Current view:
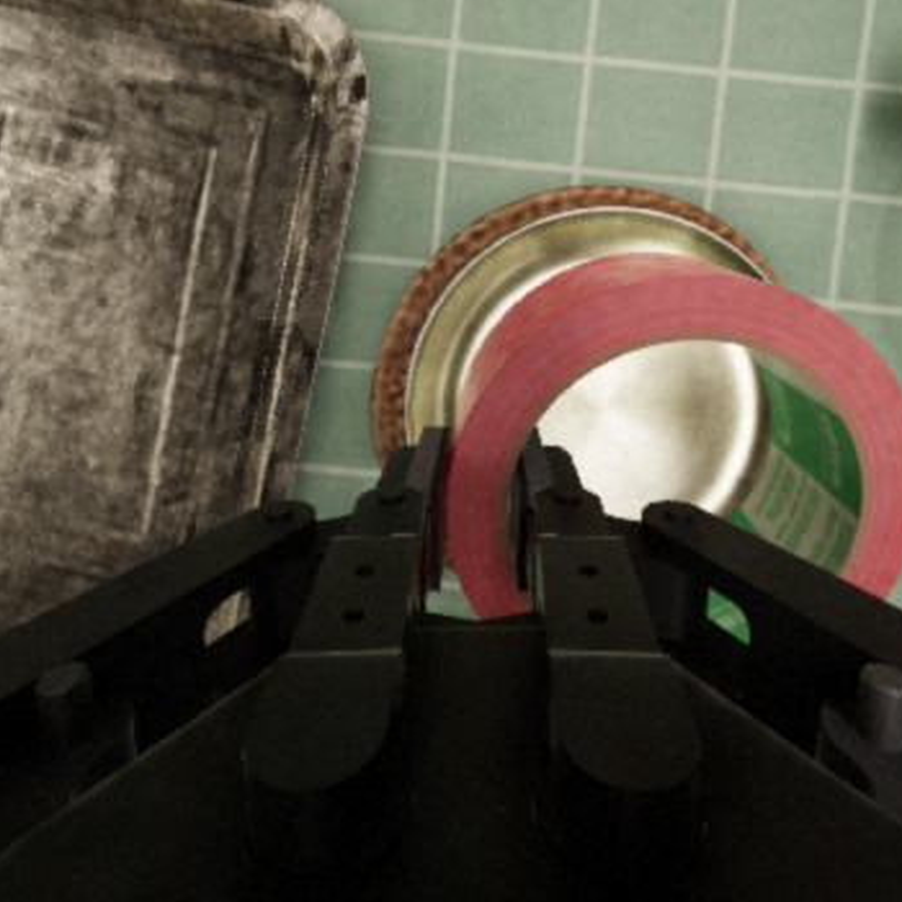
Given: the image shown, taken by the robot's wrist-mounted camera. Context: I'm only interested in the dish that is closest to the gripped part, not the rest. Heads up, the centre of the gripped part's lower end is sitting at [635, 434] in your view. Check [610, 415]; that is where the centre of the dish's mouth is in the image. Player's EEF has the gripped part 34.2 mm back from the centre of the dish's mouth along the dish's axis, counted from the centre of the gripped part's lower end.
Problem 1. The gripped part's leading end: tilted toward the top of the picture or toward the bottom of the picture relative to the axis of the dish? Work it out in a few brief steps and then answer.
Leading end at [635, 434]
30 mm back along its center line: [666, 485]
If it were straight, that would be at [666, 464]
The difference has a component of 21.3 px toward the bottom of the picture
At about 4.24 px/mm, that's 21.3 / 4.24 = 5.0 mm
Its rear end leans asin(5.0 / 30) = 10° that way, so its leading end points toward the top of the picture
So: Up
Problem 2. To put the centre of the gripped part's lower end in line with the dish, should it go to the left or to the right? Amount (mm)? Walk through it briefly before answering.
Leading end at [635, 434], dish at [610, 415]
Gap along the axis ≈ 34.2 mm
Pushed straight in, it lands at [611, 411]
Its miss has a component of 0.9 px to the right
Scale that way ≈ 2.99 px/mm
Offset = 0.9 / 2.99 = 0.3 mm
So: Left, 0.3 mm
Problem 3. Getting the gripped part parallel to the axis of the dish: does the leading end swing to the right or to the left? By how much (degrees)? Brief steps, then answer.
Leading end at [635, 434]
30 mm back along its center line: [666, 485]
If it were straight, that would be at [666, 464]
The difference has a component of 1.0 px to the right
At about 4.32 px/mm, that's 1.0 / 4.32 = 0.2 mm
Its rear end leans asin(0.2 / 30) = 0° that way
So: 0°
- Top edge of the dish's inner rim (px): [613, 213]
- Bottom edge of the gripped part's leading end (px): [626, 595]
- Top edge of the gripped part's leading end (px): [646, 251]
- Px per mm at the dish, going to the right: 3.0
